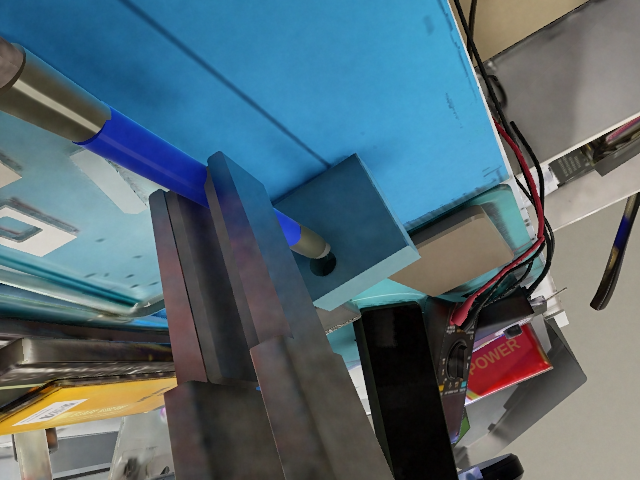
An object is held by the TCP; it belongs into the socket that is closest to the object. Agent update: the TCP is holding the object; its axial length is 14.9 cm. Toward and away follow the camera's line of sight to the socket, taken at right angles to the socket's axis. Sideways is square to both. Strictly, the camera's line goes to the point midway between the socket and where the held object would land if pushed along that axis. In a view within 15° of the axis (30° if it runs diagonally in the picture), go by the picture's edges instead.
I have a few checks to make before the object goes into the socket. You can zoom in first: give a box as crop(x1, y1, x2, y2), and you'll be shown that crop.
crop(260, 190, 360, 290)
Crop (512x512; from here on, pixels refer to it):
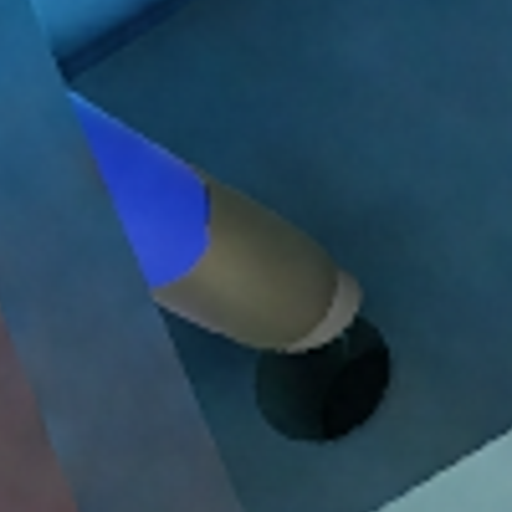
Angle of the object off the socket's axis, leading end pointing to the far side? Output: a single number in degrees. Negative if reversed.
+1
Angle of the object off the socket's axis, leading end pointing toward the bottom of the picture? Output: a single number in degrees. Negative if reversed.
-1
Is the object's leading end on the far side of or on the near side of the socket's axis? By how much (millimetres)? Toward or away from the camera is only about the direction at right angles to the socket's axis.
2 mm to the far side
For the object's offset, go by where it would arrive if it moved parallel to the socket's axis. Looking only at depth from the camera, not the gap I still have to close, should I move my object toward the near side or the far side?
Toward the near side.
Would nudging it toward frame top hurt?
Yes
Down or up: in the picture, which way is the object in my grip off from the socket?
up
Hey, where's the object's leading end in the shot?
(308, 308)
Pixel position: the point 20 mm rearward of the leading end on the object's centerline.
(196, 246)
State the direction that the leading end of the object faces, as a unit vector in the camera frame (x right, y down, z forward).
[0.37, 0.22, 0.90]
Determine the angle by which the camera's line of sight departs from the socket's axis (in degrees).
25
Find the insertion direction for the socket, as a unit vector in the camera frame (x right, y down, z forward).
[0.38, 0.24, 0.90]
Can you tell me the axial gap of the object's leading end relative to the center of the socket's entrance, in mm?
3
